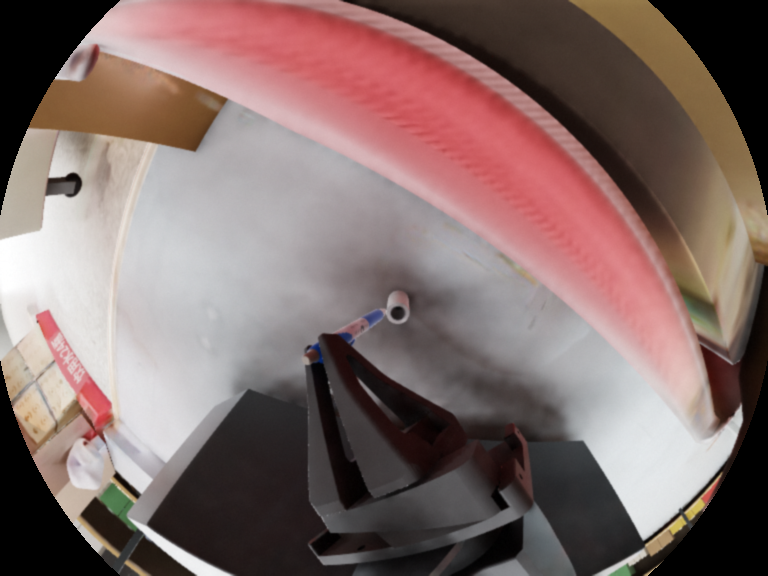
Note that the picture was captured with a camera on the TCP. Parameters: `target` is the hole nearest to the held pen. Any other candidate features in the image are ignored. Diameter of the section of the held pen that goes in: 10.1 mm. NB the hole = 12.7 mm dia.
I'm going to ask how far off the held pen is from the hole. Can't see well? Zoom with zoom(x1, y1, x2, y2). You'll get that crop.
zoom(340, 260, 440, 360)
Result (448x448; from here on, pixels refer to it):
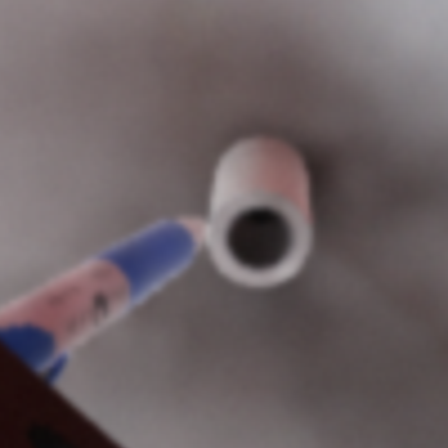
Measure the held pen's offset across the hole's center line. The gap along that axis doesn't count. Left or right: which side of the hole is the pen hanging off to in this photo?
left
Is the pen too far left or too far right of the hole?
left
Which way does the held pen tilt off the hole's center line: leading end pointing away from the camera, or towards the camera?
away
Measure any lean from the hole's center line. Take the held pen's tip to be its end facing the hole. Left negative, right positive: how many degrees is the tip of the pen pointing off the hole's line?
12°
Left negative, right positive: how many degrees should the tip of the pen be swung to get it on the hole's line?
-12°
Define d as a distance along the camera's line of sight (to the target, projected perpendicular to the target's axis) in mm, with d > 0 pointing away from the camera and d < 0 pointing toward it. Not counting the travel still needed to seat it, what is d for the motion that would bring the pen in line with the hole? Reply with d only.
2.0
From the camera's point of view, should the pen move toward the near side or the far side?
Toward the far side.
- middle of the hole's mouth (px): [259, 239]
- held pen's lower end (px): [197, 228]
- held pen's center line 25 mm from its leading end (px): [164, 250]
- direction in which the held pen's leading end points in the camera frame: [0.25, -0.08, 0.97]
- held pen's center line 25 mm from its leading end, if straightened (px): [189, 274]
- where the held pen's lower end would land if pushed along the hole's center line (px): [198, 223]
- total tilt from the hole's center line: 15°
